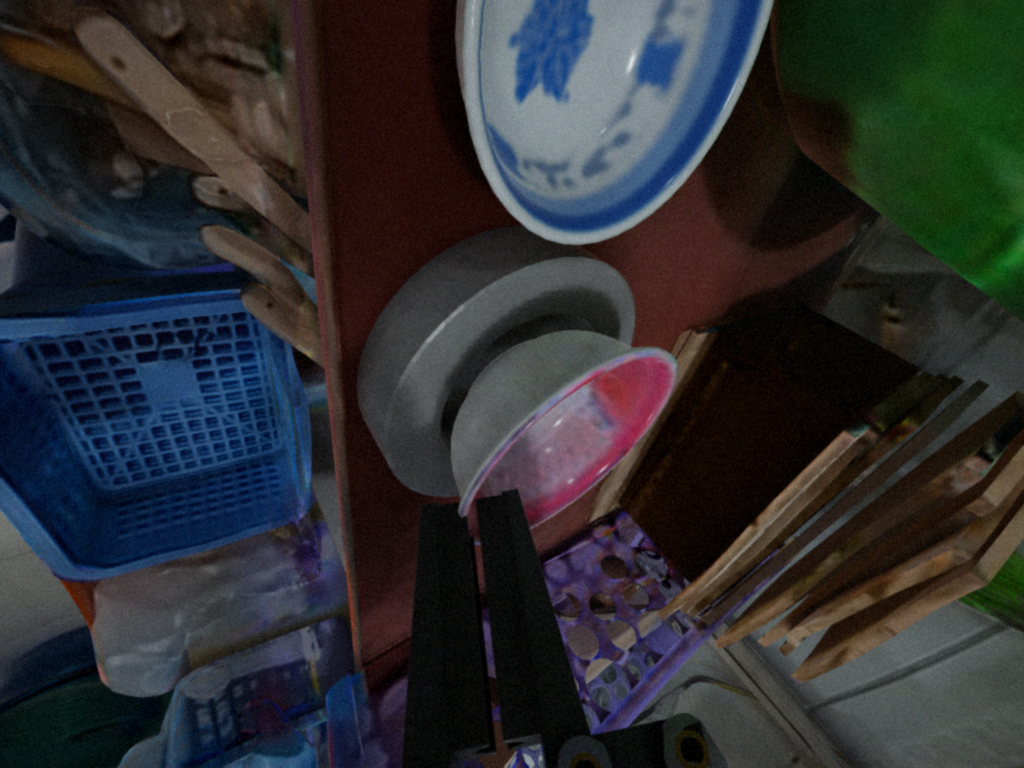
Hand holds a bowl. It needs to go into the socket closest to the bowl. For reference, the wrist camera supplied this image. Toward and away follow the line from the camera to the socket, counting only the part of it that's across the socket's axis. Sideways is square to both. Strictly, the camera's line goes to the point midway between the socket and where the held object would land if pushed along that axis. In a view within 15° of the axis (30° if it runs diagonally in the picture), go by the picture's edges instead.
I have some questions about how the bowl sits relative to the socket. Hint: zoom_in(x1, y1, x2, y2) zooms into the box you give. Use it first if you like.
zoom_in(240, 190, 670, 620)
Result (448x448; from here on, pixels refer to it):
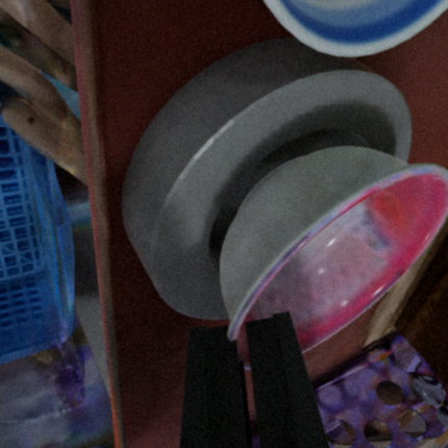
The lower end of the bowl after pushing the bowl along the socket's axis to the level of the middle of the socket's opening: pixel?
(281, 197)
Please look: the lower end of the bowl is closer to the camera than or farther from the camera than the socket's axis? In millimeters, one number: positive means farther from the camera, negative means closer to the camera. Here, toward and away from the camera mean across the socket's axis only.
-14.7
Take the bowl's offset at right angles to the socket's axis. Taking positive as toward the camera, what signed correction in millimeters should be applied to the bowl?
-14.7 mm
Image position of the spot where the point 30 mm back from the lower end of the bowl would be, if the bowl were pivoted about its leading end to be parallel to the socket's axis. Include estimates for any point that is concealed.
(339, 261)
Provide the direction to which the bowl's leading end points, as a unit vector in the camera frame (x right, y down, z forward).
[-0.57, -0.65, 0.50]
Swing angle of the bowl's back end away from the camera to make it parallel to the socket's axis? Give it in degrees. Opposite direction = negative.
-5
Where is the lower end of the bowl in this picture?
(285, 202)
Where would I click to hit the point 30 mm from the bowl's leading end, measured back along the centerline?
(339, 265)
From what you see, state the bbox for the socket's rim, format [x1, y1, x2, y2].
[208, 128, 373, 284]
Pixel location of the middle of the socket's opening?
(297, 213)
